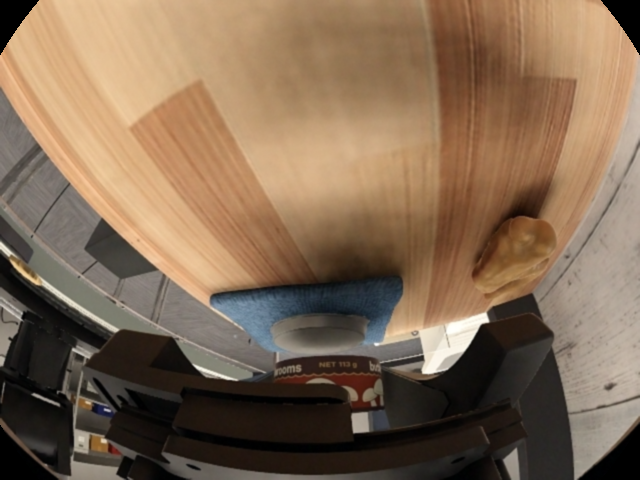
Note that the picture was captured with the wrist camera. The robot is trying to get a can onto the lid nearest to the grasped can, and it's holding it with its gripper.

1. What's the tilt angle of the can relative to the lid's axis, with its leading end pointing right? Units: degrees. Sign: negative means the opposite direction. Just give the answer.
1
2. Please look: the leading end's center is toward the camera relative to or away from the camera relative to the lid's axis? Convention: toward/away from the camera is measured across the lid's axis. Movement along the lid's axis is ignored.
Toward
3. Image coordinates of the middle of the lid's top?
(319, 343)
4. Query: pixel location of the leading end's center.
(327, 367)
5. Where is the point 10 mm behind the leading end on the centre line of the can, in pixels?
(328, 382)
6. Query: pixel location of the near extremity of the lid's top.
(317, 327)
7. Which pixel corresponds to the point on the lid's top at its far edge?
(320, 354)
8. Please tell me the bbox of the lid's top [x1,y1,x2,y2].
[273, 327, 365, 354]
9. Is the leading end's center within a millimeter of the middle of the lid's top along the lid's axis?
No
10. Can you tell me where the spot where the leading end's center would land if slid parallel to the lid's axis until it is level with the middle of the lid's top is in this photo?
(326, 339)
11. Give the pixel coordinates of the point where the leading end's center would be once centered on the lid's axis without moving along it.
(320, 369)
